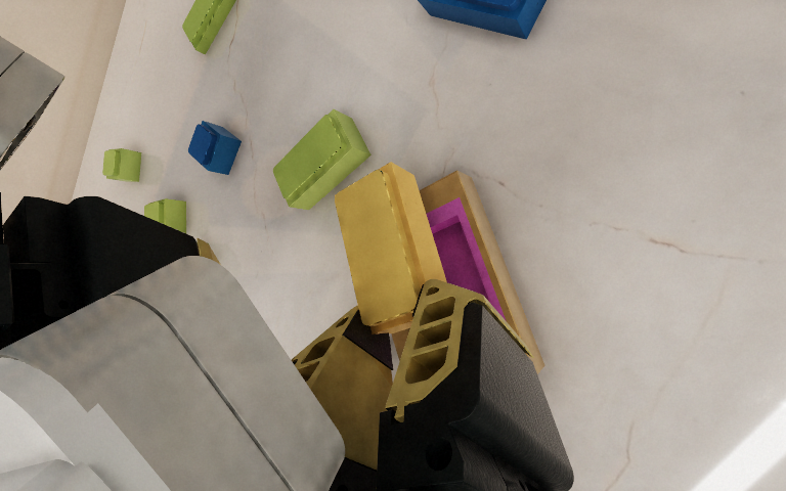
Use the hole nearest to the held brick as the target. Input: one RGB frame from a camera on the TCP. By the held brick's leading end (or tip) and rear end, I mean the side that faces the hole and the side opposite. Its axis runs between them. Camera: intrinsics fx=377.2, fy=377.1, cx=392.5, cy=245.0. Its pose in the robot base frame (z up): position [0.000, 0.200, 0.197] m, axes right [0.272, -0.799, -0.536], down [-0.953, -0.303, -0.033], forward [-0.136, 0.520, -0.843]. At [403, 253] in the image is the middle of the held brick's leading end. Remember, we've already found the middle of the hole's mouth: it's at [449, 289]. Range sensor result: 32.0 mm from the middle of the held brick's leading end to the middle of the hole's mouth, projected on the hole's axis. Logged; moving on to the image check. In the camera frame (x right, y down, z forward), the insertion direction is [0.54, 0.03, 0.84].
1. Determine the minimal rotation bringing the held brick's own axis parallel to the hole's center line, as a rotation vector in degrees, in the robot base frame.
[3, -5, 0]
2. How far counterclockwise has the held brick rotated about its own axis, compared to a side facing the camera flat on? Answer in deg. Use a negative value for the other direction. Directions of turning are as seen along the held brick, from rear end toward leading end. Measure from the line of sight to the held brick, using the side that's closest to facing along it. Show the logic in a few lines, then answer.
Across its leading end, its midline runs from [386, 190] to [423, 323]
Square to the camera, that would run from [419, 183] to [387, 323]
So it's rolled about 32° counterclockwise
Answer: 32
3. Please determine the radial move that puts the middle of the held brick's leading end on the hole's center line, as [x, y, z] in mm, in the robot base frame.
[-14.3, -13.2, 0.0]
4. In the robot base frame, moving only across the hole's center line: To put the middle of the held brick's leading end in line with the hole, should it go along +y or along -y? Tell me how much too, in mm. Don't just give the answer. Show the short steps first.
Move down in the image ≈ 18.4 mm, along [-0.92, -0.39, 0.00]
Move farther from the camera ≈ -6.6 mm, along [-0.39, 0.92, 0.00]
y: 18.4 × -0.39 + -6.6 × 0.92 = -13.2 mm
Answer: -y, 13.2 mm
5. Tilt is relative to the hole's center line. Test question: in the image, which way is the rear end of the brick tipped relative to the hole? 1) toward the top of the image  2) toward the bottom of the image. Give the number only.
1
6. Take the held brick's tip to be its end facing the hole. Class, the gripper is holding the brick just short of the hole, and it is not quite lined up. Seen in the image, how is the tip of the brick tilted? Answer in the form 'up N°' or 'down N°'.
down 6°
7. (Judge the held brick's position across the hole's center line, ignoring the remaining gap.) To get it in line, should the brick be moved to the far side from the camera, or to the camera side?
To the camera side, 6.6 mm.
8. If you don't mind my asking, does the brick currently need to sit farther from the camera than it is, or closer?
closer
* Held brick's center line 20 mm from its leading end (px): [377, 247]
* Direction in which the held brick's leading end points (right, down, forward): [0.55, 0.14, 0.83]
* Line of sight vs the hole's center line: 24°
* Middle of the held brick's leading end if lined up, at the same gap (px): [419, 294]
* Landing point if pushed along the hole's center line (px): [435, 254]
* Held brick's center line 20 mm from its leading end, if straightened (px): [377, 252]
